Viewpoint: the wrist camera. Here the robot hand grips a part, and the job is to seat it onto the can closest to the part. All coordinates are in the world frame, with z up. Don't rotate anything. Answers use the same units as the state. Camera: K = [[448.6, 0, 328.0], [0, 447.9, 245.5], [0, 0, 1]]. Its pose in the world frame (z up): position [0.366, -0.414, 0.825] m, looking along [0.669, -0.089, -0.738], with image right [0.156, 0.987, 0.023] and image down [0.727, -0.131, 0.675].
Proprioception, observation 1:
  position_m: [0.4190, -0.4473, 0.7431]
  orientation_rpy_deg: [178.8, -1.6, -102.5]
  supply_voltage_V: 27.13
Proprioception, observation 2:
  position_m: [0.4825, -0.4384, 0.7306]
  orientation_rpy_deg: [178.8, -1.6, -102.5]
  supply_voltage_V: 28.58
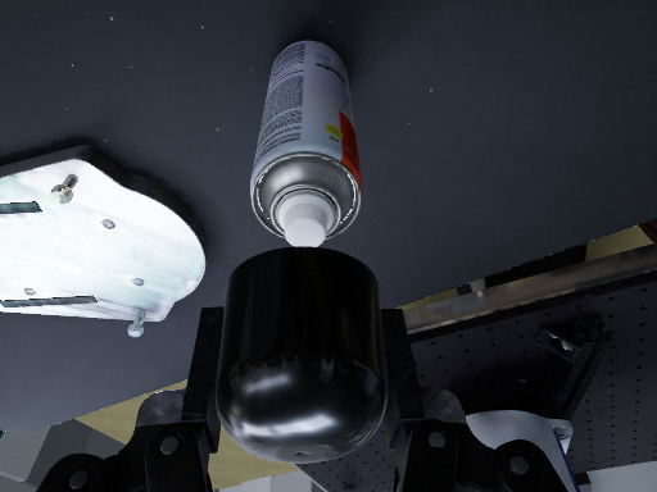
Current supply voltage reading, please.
28.58 V
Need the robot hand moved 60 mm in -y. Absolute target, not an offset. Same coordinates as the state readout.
[0.4825, -0.4984, 0.7306]
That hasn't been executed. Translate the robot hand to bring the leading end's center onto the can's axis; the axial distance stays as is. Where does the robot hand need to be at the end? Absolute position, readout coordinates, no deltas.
[0.4880, -0.4392, 0.7306]
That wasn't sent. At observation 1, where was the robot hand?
[0.4190, -0.4473, 0.7431]
